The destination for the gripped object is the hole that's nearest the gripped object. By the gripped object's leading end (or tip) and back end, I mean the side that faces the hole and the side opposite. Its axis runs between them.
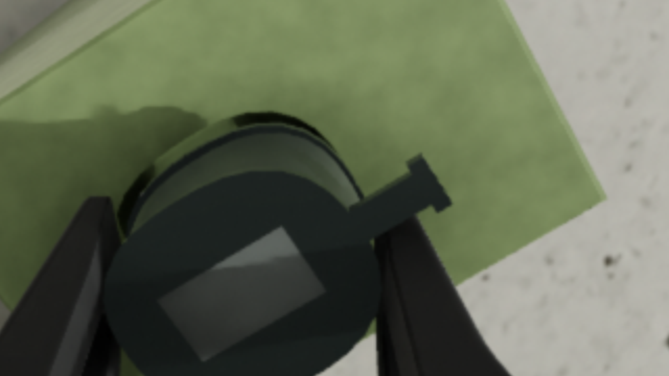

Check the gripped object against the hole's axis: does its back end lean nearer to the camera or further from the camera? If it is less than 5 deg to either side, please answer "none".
none
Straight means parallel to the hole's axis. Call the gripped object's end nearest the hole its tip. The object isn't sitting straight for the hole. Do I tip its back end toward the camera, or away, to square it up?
Away
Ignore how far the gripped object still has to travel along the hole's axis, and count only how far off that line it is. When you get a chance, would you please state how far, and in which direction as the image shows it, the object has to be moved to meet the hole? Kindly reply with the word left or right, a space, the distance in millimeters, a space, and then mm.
left 1.0 mm
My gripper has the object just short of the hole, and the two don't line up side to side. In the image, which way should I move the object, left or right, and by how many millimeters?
Left, 1.0 mm
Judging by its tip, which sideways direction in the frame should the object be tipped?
Left
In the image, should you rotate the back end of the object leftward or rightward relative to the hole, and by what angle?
Rightward, 7°
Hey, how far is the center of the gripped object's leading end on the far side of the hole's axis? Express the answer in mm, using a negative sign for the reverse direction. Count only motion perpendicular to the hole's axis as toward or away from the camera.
-4.3
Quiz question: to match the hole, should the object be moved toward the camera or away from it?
Away from it
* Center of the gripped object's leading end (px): (247, 233)
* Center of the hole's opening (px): (238, 226)
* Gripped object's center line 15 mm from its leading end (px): (243, 277)
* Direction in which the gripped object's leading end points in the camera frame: [0.06, -0.36, 0.93]
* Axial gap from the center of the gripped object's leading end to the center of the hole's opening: 12.9 mm
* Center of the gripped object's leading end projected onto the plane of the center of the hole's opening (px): (239, 199)
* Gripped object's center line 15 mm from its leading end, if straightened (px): (258, 280)
